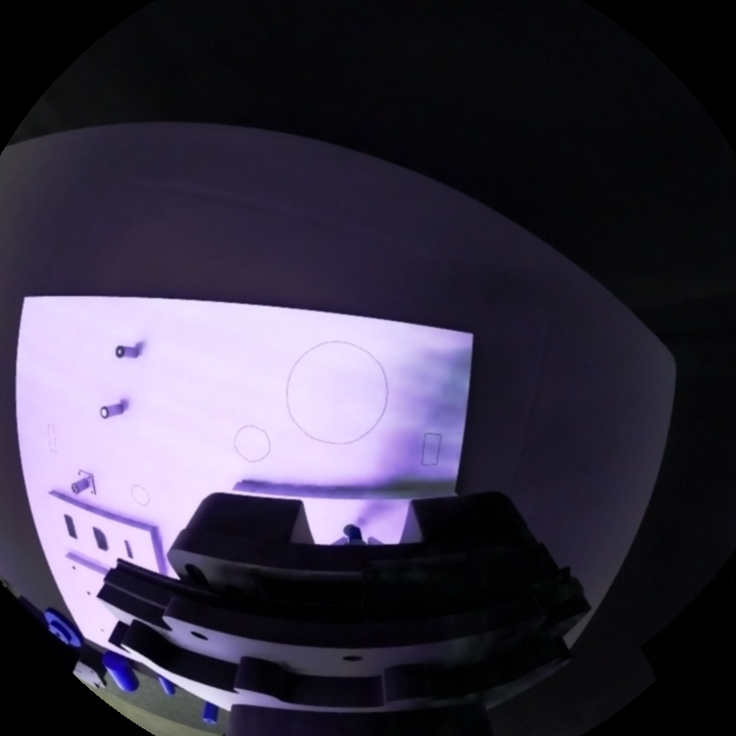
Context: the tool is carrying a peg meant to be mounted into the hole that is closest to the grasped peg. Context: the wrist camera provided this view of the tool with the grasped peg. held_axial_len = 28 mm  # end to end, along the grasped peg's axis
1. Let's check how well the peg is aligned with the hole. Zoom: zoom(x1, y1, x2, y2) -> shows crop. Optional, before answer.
zoom(310, 480, 410, 580)
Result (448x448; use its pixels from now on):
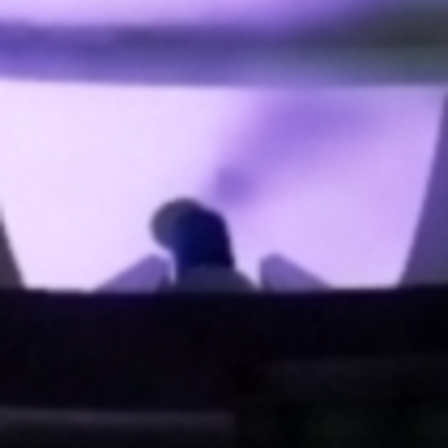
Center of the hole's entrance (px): (182, 225)
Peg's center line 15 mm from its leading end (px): (207, 285)
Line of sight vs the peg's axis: 29 degrees
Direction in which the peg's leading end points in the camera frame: [-0.12, 0.05, 0.99]
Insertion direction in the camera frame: [-0.20, 0.00, 0.98]
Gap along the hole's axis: 7 mm
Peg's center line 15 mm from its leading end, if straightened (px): (217, 289)
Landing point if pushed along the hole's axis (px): (190, 205)
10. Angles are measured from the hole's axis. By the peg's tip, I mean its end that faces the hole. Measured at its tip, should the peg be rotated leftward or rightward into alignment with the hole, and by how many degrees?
Leftward, 4°
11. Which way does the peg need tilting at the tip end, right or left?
Left
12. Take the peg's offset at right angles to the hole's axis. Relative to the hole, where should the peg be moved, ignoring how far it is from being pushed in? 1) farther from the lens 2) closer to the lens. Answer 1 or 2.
1
